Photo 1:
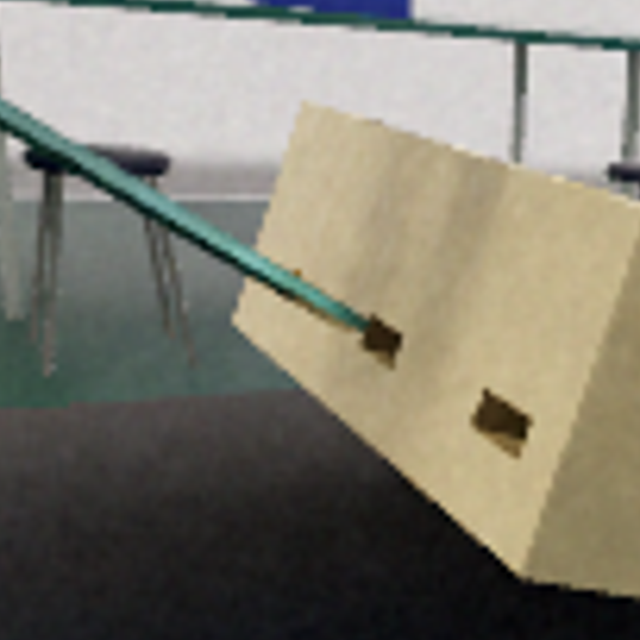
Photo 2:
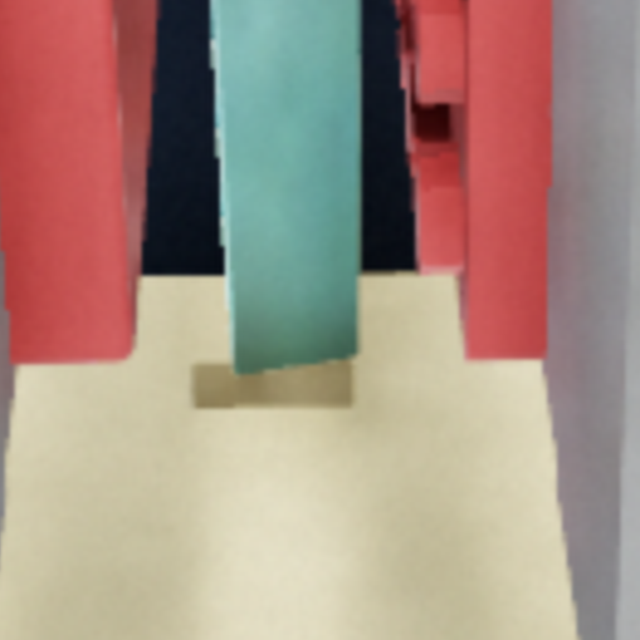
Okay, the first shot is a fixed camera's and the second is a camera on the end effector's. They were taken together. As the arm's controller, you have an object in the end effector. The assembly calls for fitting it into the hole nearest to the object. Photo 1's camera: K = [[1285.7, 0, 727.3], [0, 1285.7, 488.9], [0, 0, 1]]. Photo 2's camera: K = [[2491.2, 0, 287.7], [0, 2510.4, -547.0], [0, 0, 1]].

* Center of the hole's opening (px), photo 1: [380, 341]
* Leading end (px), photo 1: [353, 325]
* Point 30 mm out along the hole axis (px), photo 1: [85, 259]
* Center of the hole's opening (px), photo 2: [271, 384]
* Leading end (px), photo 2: [295, 356]
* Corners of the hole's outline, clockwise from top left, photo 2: [191, 362], [354, 361], [354, 407], [187, 408]
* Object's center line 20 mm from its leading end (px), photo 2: [289, 151]
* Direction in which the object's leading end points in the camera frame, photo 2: [0.02, 0.80, 0.60]
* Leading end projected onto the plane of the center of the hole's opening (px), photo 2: [296, 392]
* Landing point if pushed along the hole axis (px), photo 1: [377, 331]
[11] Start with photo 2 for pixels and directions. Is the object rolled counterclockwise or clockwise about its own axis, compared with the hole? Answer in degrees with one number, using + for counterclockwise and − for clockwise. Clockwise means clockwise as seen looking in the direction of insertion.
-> 10
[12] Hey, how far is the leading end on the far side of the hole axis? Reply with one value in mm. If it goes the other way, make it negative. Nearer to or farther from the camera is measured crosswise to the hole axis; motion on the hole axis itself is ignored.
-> -0.8
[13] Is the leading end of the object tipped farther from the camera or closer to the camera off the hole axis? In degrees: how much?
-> 15° farther
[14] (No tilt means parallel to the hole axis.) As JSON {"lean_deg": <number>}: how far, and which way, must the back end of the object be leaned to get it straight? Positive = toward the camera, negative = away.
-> {"lean_deg": -15}
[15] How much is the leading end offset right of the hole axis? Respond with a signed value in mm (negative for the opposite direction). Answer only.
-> 1.5
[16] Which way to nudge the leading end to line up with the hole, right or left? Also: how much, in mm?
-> 1.5 mm left
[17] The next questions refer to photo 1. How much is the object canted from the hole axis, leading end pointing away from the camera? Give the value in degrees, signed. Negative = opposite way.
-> 1
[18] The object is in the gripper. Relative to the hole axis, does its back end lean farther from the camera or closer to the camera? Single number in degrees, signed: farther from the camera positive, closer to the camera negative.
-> -1
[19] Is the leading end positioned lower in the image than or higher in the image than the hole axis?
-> Higher
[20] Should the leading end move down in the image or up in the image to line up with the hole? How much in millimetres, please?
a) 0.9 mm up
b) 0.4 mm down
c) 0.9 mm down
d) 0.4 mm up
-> c
